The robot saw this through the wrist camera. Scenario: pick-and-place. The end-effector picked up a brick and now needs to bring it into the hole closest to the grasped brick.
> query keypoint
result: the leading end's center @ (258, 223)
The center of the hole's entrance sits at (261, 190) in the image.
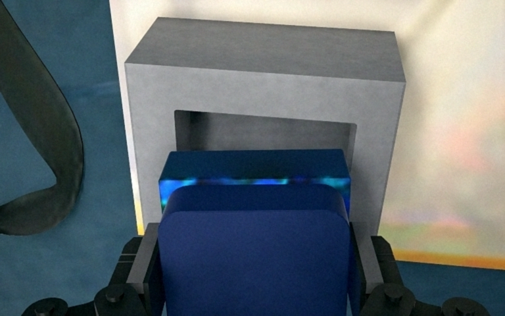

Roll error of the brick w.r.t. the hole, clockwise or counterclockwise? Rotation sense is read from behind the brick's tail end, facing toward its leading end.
counterclockwise
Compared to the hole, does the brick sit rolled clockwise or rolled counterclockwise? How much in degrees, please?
3° counterclockwise
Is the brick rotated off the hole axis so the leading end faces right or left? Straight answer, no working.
left
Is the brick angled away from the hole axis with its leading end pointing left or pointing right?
left
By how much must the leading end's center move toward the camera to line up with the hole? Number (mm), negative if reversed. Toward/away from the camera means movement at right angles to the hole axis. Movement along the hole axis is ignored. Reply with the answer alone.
10.4
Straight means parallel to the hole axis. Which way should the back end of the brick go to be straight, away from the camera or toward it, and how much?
Away from the camera, 9 degrees.
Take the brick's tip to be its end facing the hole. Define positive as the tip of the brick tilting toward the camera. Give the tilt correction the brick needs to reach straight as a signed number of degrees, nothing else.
9
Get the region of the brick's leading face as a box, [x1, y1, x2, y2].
[169, 147, 343, 290]
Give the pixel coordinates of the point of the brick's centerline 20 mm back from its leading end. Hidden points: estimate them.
(256, 253)
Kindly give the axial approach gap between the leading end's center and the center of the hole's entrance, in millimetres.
7.8
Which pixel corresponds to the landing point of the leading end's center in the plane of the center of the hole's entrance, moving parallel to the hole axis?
(260, 210)
